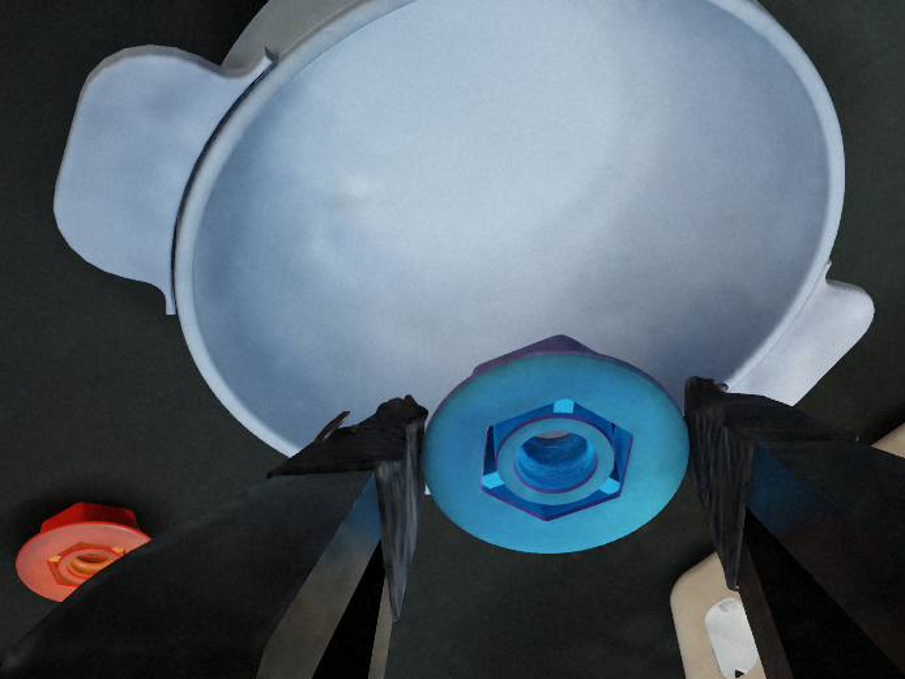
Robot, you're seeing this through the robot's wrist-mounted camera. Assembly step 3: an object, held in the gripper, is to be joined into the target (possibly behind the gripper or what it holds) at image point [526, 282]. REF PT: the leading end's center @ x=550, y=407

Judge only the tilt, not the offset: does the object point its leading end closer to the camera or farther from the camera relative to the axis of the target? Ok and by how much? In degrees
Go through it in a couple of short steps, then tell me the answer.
Leading end at x=550, y=407
10 mm back along its center line: x=554, y=453
If it were straight, that would be at x=567, y=459
The difference has a component of 8.3 px closer to the camera
At about 4.38 px/mm, that's 8.3 / 4.38 = 1.9 mm
Its tail end leans asin(1.9 / 10) = 11° that way, so its leading end points farther from the camera
=> Farther, 11°
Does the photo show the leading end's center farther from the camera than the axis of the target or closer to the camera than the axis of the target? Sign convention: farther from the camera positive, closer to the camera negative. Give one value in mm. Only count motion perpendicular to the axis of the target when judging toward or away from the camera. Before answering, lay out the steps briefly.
Leading end at x=550, y=407, target at x=526, y=282
Gap along the axis ≈ 37.6 mm
Pushed straight in, it lands at x=496, y=248
Its miss has a component of 42.1 px closer to the camera
Scale that way ≈ 4.3 px/mm
Offset = 42.1 / 4.3 = 9.8 mm
=> -9.8
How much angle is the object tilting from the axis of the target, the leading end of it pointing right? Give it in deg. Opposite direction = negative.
8
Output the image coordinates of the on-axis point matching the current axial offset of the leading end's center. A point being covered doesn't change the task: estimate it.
x=583, y=439
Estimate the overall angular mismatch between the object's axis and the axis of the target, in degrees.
14°
